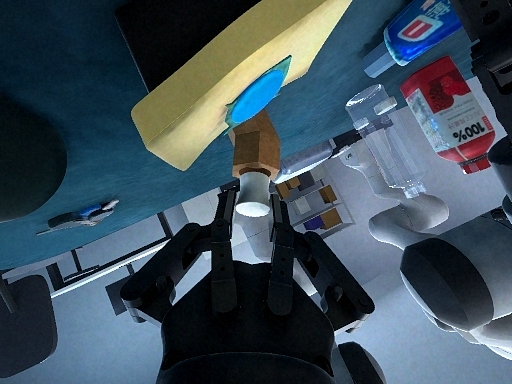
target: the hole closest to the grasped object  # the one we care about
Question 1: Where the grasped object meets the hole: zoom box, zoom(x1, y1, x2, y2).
zoom(220, 130, 320, 230)
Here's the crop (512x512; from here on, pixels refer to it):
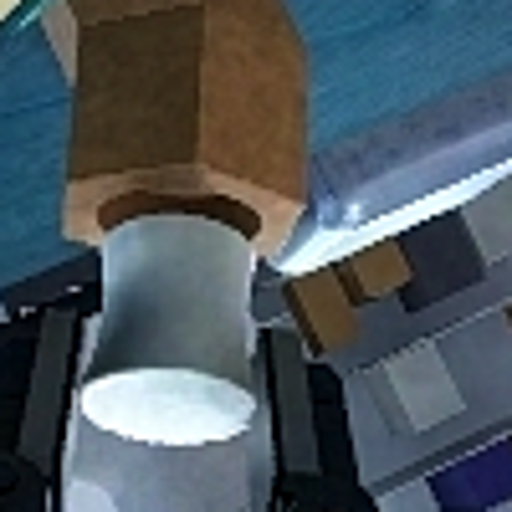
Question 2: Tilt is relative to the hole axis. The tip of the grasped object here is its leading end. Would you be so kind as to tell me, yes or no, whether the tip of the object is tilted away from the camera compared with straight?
Yes
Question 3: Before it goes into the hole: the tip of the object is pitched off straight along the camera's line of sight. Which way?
Away from the lens
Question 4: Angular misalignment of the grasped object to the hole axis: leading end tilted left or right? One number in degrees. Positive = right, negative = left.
1
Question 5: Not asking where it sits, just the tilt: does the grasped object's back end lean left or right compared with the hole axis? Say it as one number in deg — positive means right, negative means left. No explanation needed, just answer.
-1
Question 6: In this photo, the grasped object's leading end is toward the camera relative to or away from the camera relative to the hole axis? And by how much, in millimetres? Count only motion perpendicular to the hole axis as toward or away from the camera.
Hard to tell from this view: probably between 13.0 mm toward and 2.0 mm toward. I'd look again from closer, or from another side.
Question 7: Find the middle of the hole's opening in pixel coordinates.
(178, 222)
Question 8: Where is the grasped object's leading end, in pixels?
(178, 257)
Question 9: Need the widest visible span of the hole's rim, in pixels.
166 px
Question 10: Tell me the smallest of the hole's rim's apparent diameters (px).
66 px
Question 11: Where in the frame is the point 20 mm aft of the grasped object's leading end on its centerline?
(171, 353)
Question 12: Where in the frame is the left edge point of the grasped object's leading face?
(101, 252)
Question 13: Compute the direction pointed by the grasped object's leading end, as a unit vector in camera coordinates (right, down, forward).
[0.05, -0.88, 0.48]
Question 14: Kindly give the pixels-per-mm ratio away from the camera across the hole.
2.1
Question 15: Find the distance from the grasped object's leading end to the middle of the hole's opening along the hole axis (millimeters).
9.1 mm
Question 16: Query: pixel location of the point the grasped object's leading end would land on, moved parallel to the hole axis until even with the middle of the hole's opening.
(180, 211)
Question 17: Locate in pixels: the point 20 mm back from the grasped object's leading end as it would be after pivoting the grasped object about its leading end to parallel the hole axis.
(172, 361)
